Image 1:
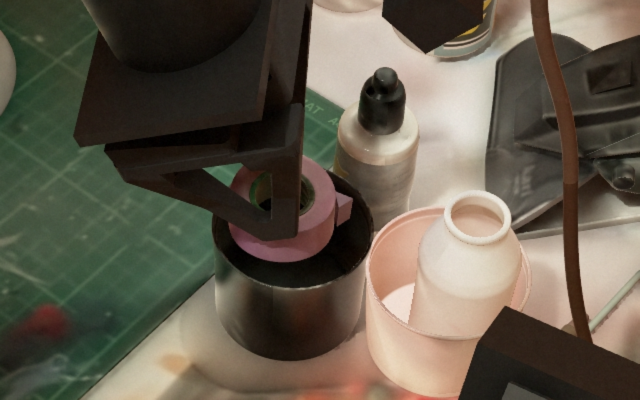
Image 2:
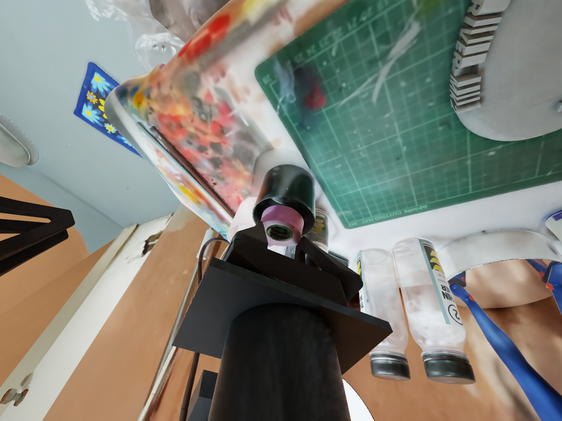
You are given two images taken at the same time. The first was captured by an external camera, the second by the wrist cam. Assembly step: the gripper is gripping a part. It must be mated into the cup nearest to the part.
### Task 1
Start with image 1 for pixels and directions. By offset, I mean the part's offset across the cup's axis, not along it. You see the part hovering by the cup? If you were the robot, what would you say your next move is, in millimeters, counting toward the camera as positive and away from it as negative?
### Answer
-1.9 mm
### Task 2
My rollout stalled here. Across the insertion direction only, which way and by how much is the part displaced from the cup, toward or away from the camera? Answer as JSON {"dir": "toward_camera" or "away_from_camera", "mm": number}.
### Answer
{"dir": "toward_camera", "mm": 1.9}
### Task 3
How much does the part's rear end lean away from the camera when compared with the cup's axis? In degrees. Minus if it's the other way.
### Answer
-1
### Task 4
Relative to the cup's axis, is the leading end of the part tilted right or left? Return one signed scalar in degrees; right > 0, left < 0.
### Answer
-1
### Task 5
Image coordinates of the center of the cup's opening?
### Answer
(293, 224)
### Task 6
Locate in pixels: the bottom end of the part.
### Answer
(281, 220)
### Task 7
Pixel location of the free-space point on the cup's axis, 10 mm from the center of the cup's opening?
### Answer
(294, 208)
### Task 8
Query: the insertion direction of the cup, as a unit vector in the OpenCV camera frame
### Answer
[-0.05, 0.63, 0.77]
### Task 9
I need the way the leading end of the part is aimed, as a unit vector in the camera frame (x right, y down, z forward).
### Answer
[-0.07, 0.61, 0.79]
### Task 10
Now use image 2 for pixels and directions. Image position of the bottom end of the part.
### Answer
(282, 219)
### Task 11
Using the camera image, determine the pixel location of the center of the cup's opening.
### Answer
(283, 219)
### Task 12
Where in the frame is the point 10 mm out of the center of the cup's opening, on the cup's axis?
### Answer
(281, 227)
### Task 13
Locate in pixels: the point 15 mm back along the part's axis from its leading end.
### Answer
(280, 231)
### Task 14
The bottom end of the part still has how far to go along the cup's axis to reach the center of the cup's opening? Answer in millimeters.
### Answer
4.4 mm
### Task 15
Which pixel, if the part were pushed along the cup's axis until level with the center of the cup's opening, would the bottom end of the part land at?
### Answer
(283, 216)
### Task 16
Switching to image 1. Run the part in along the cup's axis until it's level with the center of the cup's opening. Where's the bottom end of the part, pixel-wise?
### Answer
(280, 227)
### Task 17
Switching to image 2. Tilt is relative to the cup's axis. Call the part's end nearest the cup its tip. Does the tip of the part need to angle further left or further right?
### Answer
Further left
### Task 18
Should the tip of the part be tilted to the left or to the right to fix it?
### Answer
The tip should be tilted to the left.
